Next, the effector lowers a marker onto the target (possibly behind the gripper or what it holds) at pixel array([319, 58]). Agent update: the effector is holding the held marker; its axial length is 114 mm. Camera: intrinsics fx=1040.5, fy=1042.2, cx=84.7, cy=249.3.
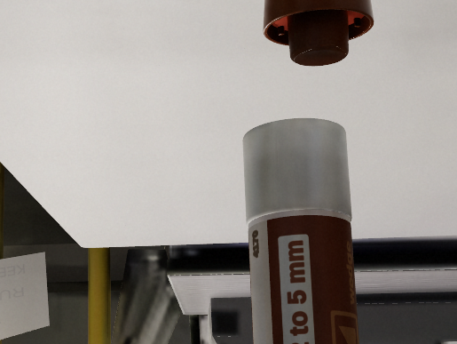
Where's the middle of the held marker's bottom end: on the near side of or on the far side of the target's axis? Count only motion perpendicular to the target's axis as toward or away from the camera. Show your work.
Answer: Leading end at (293, 135), target at (319, 58)
Gap along the axis ≈ 13.1 mm
Pushed straight on, it lands at (290, 63)
Its miss has a component of 3.1 px to the far side
Scale that way ≈ 1.83 px/mm
Offset = 3.1 / 1.83 = 1.7 mm
Answer: Far side
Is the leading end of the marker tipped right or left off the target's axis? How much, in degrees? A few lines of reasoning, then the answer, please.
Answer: Leading end at (293, 135)
30 mm back along its center line: (303, 304)
If it were straight, that would be at (301, 306)
The difference has a component of 2.6 px right
At about 6.03 px/mm, that's 2.6 / 6.03 = 0.4 mm
Its back end leans asin(0.4 / 30) = 1° that way, so its leading end points left
Answer: 1 deg left
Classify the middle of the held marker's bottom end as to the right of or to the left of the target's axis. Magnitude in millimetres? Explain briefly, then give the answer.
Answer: Leading end at (293, 135), target at (319, 58)
Gap along the axis ≈ 13.1 mm
Pushed straight on, it lands at (290, 63)
Its miss has a component of 28.9 px left
Scale that way ≈ 5.83 px/mm
Offset = 28.9 / 5.83 = 5.0 mm
Answer: 5.0 mm left
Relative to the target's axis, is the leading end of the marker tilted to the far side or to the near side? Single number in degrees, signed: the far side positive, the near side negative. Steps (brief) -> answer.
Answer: Leading end at (293, 135)
30 mm back along its center line: (303, 304)
If it were straight, that would be at (301, 306)
The difference has a component of 1.5 px to the near side
At about 0.57 px/mm, that's 1.5 / 0.57 = 2.6 mm
Its back end leans asin(2.6 / 30) = 5° that way, so its leading end points to the far side
Answer: 5
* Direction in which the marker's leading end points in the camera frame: [-0.01, -0.97, 0.24]
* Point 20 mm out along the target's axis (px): (324, 170)
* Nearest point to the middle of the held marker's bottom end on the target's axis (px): (322, 131)
